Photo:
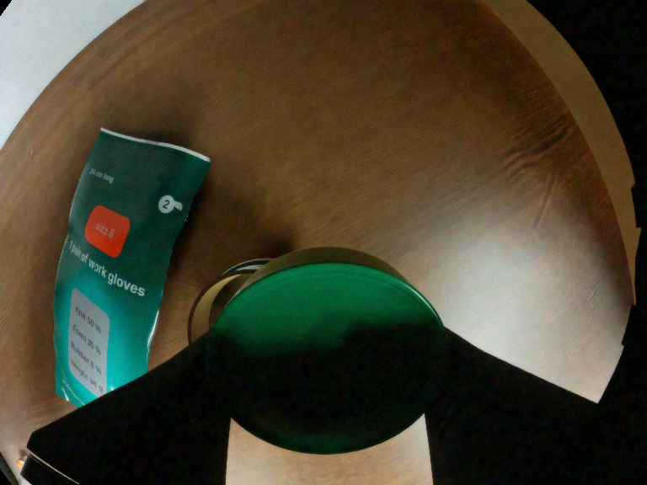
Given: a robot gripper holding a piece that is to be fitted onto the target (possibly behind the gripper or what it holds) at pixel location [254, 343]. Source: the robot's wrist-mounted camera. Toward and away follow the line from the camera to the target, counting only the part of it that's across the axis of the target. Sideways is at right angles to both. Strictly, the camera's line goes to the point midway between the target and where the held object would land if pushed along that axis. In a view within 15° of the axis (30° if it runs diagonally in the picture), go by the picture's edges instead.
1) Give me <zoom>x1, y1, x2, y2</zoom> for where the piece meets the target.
<zoom>100, 85, 500, 485</zoom>
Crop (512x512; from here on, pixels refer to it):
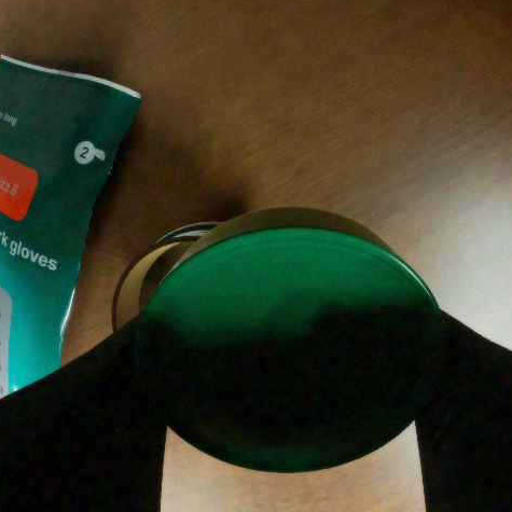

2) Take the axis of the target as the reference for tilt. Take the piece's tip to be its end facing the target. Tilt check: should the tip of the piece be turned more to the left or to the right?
right

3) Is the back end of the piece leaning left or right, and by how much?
Right, 5°

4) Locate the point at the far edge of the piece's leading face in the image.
[248, 416]

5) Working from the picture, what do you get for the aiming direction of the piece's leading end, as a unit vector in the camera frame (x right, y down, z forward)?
[-0.02, -0.18, 0.98]

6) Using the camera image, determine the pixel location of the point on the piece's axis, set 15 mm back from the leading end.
[291, 369]

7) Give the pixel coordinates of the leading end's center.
[289, 333]

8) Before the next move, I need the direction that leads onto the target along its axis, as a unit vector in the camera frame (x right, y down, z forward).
[0.00, 0.04, 1.00]

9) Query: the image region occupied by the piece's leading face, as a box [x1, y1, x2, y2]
[162, 206, 414, 422]

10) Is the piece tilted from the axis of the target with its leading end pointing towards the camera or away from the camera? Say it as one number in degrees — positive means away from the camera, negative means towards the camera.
-12

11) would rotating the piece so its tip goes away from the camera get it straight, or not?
yes

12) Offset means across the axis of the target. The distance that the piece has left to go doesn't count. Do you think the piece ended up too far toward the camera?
Yes

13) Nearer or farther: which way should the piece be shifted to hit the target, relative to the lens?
Farther

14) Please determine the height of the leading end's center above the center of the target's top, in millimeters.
14.5

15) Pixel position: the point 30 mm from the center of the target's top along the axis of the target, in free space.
[166, 372]

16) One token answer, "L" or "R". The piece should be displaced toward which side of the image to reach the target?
L

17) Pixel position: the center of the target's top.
[197, 331]

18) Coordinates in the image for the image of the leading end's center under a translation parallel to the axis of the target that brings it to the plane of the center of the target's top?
[289, 317]
